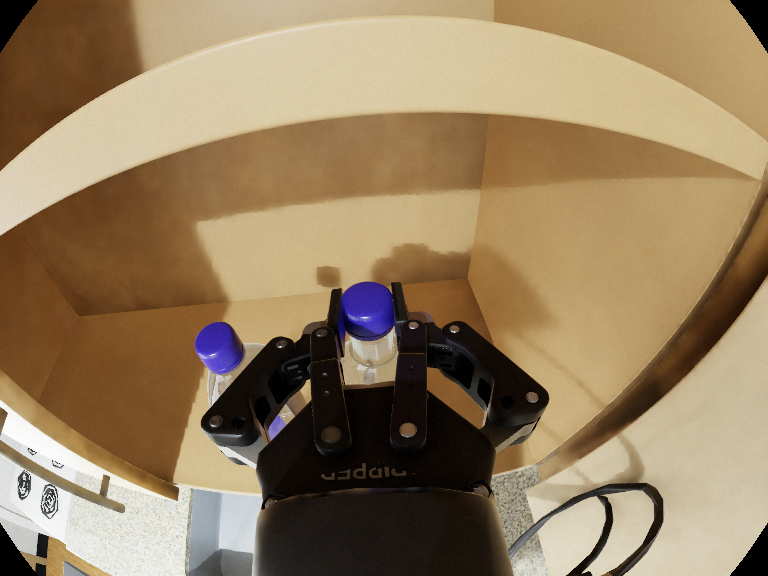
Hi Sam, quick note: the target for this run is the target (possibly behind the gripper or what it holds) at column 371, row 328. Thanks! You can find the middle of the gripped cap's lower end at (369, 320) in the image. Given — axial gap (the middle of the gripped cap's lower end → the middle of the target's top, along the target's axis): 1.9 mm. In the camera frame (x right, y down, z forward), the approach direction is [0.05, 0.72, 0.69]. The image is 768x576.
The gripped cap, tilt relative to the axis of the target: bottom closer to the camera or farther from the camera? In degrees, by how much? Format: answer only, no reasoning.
closer, 0.5°
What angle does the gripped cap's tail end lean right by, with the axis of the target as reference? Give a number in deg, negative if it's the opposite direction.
-0.2
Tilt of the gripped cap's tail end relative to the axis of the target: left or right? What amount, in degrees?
left, 0.2°
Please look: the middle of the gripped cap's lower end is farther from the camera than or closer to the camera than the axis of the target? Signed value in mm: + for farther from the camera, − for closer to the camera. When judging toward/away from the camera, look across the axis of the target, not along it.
+4.5
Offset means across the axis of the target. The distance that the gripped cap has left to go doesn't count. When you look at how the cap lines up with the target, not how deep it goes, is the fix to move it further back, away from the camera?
No
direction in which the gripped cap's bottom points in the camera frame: [0.05, 0.73, 0.68]
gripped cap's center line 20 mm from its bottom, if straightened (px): (366, 297)
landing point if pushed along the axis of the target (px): (369, 322)
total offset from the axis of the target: 4.6 mm
